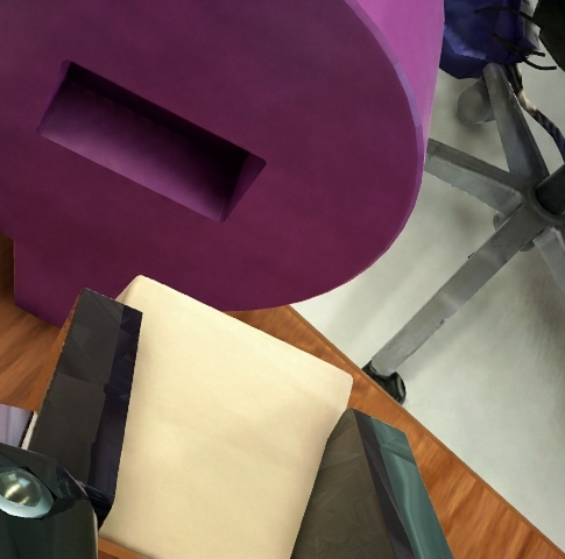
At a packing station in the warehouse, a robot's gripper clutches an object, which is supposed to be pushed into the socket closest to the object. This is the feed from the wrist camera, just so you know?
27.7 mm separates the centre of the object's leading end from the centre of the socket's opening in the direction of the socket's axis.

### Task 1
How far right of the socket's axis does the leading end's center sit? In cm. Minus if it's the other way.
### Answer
1.88
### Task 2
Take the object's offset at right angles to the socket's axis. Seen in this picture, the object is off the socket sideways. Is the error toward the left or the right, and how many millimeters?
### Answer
Toward the right, 18.8 mm
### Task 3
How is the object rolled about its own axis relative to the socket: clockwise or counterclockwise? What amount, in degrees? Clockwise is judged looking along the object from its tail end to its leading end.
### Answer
Clockwise, 1°
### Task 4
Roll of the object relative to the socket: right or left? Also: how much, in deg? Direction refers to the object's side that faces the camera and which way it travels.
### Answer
Right, 1°
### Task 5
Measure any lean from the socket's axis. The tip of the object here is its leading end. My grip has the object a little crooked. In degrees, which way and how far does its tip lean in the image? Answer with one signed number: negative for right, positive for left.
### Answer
-2°
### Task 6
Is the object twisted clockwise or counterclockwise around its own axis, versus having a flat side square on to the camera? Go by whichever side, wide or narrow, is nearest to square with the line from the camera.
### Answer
Clockwise
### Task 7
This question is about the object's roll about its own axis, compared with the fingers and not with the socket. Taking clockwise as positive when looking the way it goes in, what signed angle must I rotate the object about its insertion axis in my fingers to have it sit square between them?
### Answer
-2°
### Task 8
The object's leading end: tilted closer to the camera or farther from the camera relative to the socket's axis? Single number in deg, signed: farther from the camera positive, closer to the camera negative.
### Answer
-15
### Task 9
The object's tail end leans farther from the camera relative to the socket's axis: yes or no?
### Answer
Yes
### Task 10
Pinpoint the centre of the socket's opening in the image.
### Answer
(148, 146)
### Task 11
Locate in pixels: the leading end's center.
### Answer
(229, 337)
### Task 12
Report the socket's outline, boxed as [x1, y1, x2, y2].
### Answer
[34, 57, 268, 224]
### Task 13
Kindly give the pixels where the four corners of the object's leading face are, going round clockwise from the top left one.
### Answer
(138, 270), (357, 374), (307, 393), (109, 302)
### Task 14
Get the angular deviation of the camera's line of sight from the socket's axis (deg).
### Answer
46°
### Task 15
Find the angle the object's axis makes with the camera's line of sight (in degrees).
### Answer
70°
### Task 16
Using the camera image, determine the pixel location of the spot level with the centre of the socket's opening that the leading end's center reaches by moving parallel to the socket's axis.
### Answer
(273, 183)
